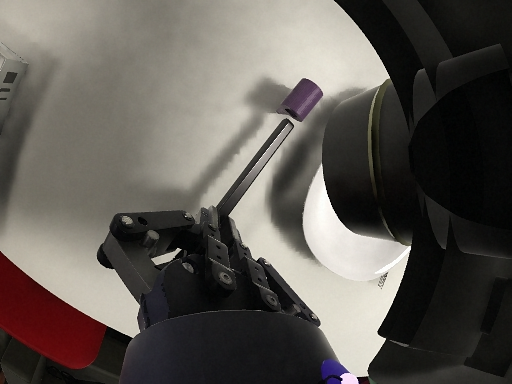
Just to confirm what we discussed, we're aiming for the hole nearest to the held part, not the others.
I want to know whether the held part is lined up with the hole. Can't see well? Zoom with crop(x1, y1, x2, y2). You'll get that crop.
crop(240, 80, 340, 180)
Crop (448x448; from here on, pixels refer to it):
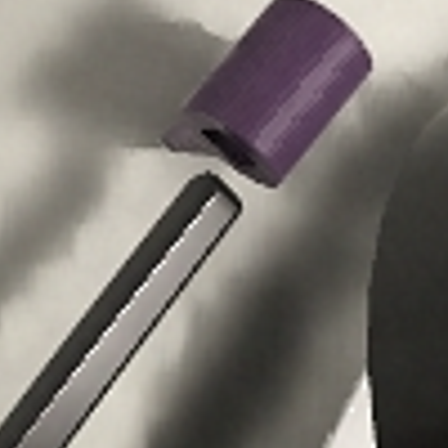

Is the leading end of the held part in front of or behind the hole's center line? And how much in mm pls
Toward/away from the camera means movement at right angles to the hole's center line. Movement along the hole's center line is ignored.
Unclear from this view: probably between 1 mm in front and 13 mm behind. A closer look or another angle would help.

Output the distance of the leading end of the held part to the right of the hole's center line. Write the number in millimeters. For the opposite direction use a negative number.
+4

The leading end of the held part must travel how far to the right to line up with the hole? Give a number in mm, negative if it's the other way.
-4

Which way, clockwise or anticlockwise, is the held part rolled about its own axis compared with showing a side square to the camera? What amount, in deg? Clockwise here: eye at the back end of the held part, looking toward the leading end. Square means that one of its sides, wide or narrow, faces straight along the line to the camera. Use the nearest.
Hard to tell from this view: somewhere between 36° clockwise and 4° anticlockwise. I'd look again from closer, or from another side.

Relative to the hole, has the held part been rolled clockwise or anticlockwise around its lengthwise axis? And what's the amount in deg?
Hard to tell from this view: probably between 25° clockwise and 16° anticlockwise. A closer look or another angle would help.

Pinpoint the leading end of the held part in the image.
[224, 184]

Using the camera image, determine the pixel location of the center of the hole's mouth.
[228, 148]

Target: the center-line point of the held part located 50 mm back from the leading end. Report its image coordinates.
[60, 397]

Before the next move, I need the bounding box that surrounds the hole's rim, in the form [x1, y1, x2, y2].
[197, 128, 261, 168]

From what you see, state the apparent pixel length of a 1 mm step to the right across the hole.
5.6

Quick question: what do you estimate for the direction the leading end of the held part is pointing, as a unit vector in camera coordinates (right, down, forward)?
[0.61, -0.79, -0.06]

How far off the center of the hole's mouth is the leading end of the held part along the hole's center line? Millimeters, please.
4 mm

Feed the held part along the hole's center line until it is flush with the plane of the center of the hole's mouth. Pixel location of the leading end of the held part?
[237, 168]
